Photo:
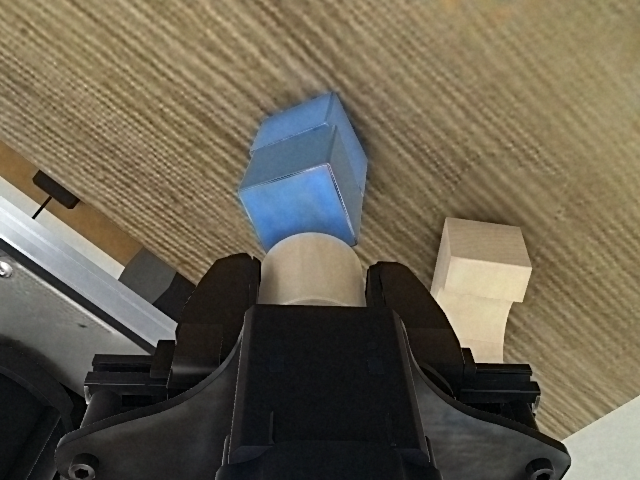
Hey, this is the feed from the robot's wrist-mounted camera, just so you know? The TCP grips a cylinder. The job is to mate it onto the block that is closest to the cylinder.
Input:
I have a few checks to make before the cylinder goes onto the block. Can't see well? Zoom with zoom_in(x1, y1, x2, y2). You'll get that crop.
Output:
zoom_in(210, 170, 460, 420)
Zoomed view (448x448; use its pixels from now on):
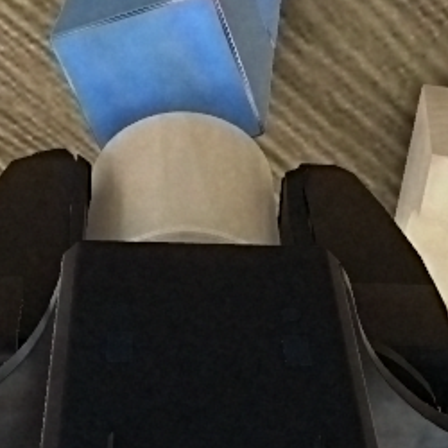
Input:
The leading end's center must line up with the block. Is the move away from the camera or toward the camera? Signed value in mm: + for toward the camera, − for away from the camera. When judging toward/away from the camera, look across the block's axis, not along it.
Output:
7.5
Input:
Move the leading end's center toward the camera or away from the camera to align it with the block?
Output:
Toward
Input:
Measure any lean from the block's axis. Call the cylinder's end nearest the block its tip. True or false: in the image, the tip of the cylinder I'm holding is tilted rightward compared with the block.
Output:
False
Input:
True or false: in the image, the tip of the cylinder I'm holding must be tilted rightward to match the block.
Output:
True
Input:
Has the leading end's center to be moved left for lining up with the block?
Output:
Yes
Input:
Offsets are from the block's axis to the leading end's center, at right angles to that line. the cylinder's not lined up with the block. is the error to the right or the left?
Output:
to the right
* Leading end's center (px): (181, 187)
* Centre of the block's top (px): (159, 86)
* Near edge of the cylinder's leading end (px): (199, 111)
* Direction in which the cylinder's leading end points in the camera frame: [-0.02, -0.55, 0.84]
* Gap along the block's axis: 16.7 mm
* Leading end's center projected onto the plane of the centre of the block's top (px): (192, 132)
